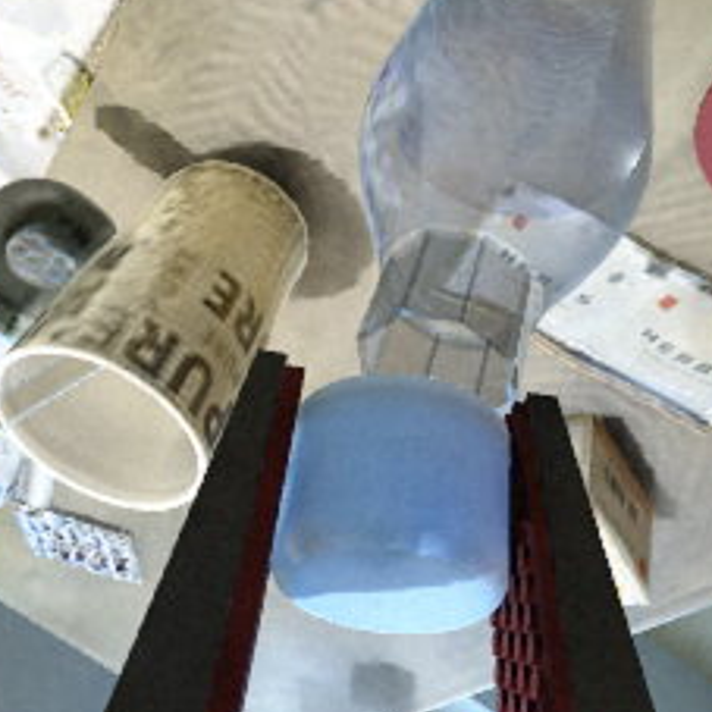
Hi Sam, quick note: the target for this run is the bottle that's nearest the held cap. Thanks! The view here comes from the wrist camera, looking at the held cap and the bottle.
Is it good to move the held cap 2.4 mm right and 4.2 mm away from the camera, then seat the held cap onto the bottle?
Not yet. That move goes the wrong way. Swing the held cap's rear end 12° left and 6° towards the camera, pivoting on its leading end. Move the held cap 2.4 mm right and 4.2 mm towards the camera. Then slide it straight on.
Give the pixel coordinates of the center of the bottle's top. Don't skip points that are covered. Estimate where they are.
[436, 371]
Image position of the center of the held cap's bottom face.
[400, 430]
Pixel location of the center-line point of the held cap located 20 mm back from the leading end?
[389, 572]
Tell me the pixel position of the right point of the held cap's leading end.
[506, 446]
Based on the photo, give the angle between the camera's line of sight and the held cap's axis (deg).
60°
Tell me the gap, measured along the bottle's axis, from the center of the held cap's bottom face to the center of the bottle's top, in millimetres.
9.0 mm
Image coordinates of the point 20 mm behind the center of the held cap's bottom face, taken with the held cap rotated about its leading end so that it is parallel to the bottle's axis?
[360, 557]
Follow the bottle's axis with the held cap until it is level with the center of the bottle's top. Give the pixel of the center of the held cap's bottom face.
[415, 383]
